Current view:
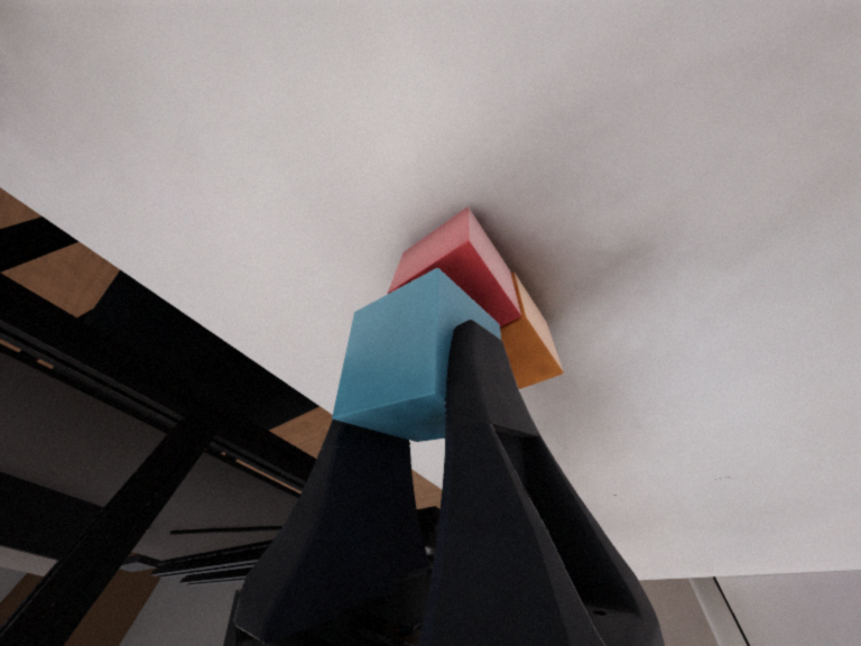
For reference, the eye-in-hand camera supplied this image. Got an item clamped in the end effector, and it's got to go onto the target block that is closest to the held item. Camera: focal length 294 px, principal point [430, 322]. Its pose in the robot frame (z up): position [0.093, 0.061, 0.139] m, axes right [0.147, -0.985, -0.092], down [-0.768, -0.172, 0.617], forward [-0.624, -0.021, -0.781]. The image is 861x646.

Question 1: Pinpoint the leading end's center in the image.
[428, 317]

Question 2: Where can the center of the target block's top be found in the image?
[454, 305]

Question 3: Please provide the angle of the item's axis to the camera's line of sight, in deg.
57°

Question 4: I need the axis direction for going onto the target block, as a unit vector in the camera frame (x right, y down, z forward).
[0.09, -0.62, 0.78]

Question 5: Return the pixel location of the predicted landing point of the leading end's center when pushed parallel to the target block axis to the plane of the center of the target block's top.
[430, 302]

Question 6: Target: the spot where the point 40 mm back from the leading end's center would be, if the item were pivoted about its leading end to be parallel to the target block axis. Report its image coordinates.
[414, 404]

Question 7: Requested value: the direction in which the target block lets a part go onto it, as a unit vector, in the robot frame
[0.00, 0.00, -1.00]

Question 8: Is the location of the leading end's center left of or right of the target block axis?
left

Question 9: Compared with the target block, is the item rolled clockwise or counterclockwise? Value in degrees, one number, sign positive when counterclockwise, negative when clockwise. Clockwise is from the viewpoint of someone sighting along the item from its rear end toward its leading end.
0

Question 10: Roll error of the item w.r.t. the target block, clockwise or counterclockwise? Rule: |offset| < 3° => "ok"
ok

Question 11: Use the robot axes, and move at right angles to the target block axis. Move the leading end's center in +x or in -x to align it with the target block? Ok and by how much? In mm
+x, 0.6 mm

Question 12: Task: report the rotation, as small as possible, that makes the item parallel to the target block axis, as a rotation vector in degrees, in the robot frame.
[-6, 19, 0]

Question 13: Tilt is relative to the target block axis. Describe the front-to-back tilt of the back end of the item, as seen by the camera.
Leaning away from the camera

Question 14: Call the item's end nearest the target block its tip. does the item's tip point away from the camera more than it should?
no
